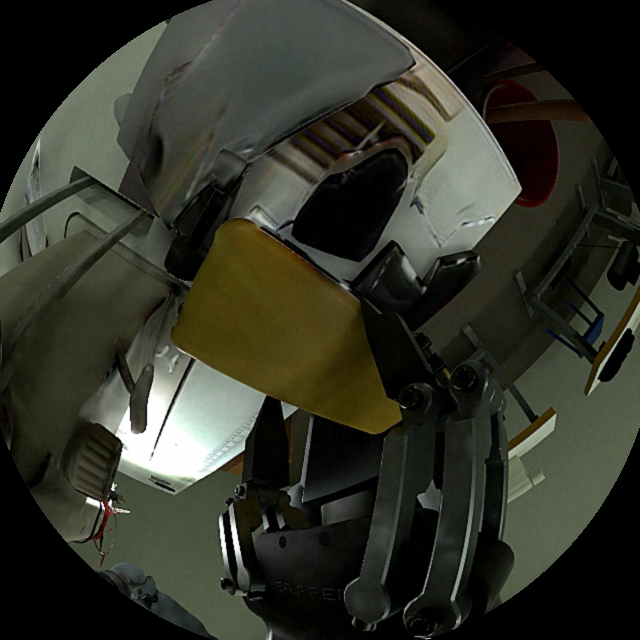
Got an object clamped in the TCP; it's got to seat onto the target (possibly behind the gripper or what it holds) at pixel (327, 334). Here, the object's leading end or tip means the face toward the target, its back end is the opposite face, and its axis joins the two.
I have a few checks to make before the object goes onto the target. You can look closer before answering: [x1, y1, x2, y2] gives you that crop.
[120, 120, 490, 490]
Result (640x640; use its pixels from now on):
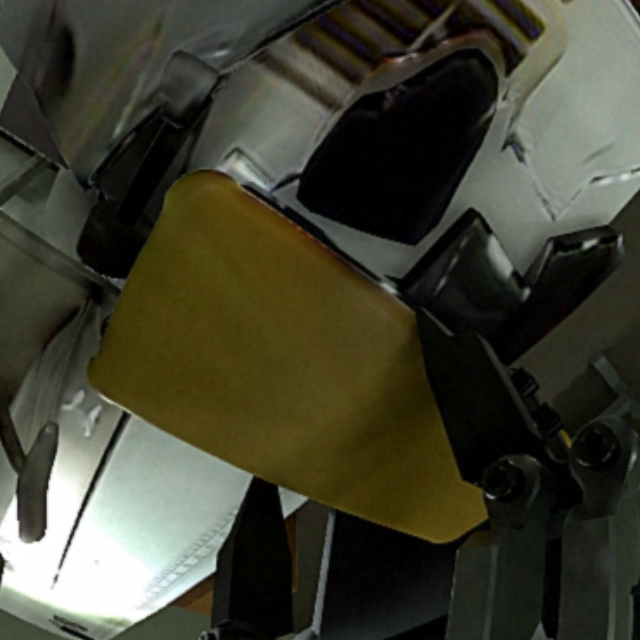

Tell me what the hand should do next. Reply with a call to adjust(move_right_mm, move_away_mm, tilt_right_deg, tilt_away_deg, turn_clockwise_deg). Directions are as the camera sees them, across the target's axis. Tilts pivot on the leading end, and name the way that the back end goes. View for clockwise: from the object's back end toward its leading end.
adjust(0.9, 6.9, 1, 0, 0)

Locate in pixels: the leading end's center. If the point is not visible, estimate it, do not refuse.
[363, 414]

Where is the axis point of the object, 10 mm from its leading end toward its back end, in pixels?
[366, 436]

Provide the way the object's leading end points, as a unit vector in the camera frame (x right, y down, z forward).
[-0.07, -0.55, 0.83]

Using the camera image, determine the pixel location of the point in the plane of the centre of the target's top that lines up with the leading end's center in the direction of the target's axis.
[353, 358]
